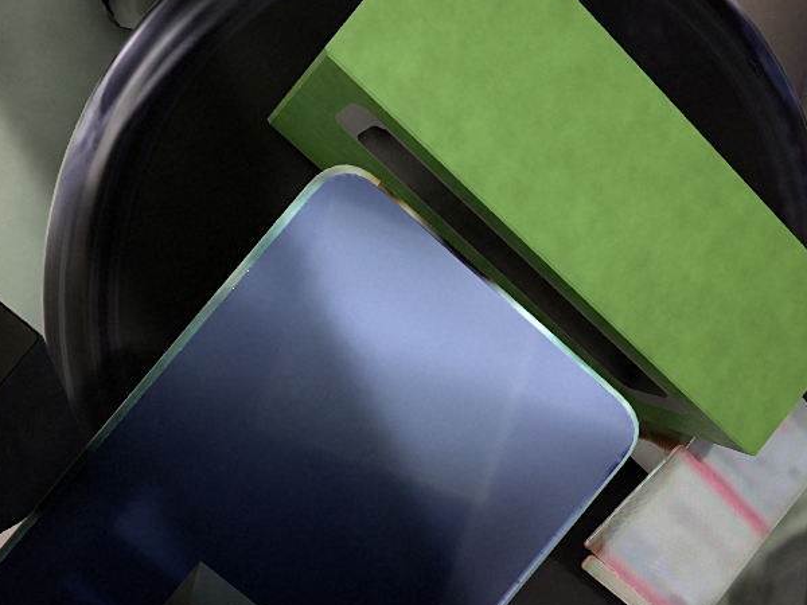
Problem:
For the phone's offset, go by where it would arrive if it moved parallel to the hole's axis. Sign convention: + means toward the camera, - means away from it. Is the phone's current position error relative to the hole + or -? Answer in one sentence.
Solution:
The error is +.
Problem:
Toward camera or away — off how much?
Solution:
14 mm toward the camera.
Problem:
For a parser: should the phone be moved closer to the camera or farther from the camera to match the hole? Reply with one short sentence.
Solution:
It should be moved farther from the camera.
